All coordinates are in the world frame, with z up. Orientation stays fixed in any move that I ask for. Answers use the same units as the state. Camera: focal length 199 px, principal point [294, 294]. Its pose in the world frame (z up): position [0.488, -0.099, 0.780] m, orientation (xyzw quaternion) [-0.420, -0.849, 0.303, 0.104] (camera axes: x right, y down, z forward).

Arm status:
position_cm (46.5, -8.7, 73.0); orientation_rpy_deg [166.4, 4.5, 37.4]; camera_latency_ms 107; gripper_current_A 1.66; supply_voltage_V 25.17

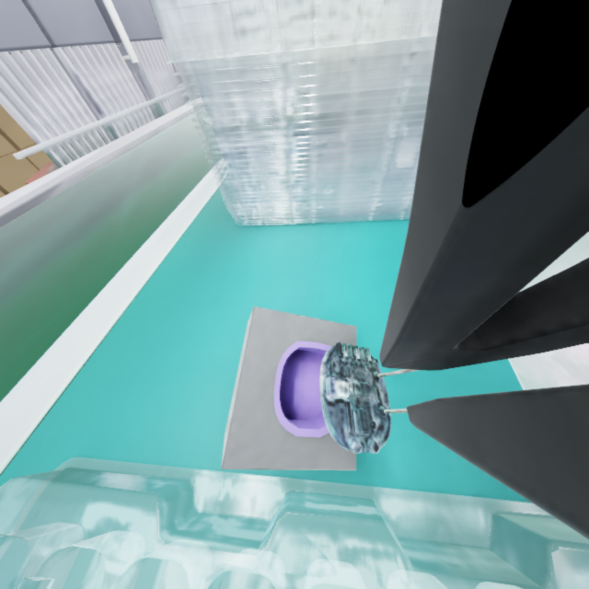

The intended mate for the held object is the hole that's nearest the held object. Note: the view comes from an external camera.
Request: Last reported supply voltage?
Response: 25.17 V

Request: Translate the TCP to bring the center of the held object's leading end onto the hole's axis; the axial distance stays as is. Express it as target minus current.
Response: (0.1, 0.0, 0.0)
